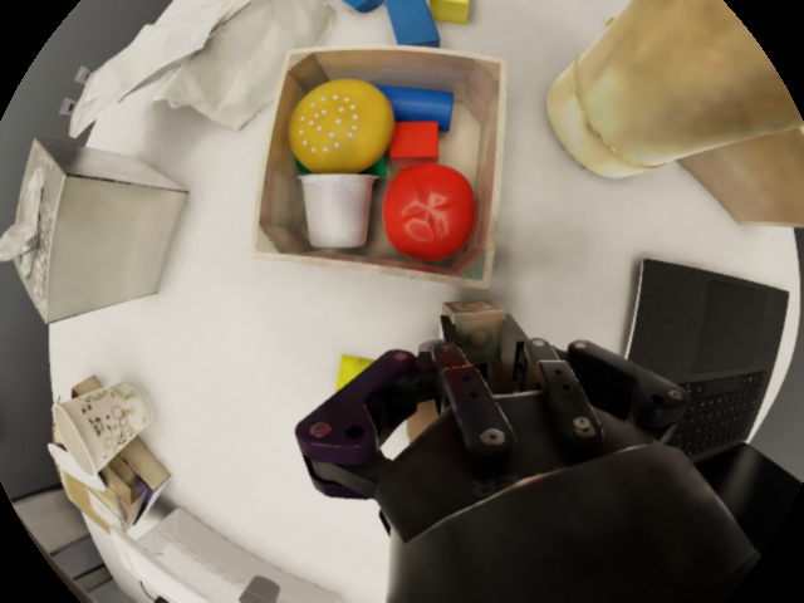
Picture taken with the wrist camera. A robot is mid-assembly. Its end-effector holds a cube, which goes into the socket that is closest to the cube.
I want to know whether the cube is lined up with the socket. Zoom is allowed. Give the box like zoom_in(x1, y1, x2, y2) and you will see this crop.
zoom_in(430, 270, 560, 400)
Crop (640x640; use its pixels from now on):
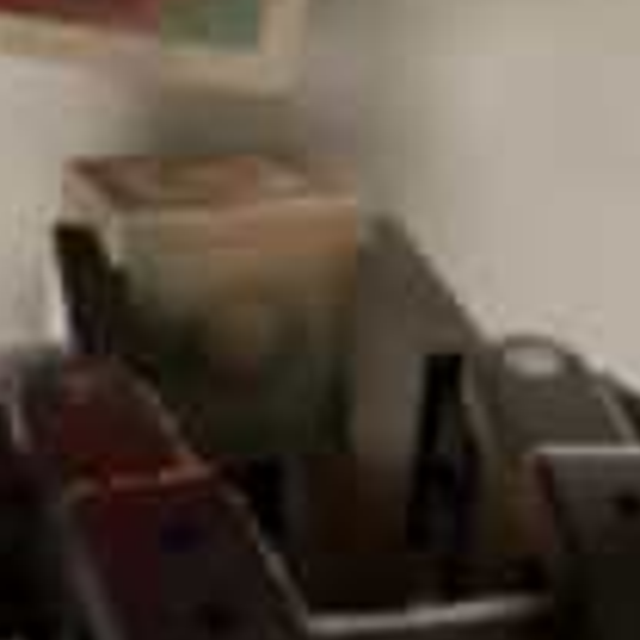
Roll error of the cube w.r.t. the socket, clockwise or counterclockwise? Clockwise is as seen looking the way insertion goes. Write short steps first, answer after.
Across its leading end, its midline runs from (84, 428) to (318, 406)
Matched to the socket, that would run from (82, 421) to (323, 413)
So it's rolled about 9° counterclockwise
Answer: counterclockwise
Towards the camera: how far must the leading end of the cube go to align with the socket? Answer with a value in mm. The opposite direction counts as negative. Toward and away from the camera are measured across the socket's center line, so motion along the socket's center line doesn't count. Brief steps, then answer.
Leading end at (204, 417), socket at (179, 494)
Gap along the axis ≈ 6.4 mm
Pushed straight in, it lands at (202, 468)
Its miss has a component of 26.6 px away from the camera
Scale that way ≈ 3.34 px/mm
Offset = 26.6 / 3.34 = 8.0 mm
Answer: 8.0
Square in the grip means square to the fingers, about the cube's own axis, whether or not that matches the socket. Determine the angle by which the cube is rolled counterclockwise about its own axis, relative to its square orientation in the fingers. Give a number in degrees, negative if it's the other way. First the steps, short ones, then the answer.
Across its leading end, its midline runs from (84, 428) to (318, 406)
Square in the fingers, that would run from (82, 423) to (322, 411)
So it's rolled about 7° counterclockwise
Answer: 7
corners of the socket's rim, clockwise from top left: (46, 449), (286, 441), (332, 545), (51, 555)
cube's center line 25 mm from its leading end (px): (207, 211)
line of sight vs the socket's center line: 67 degrees
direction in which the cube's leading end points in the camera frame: [0.04, 0.98, 0.19]
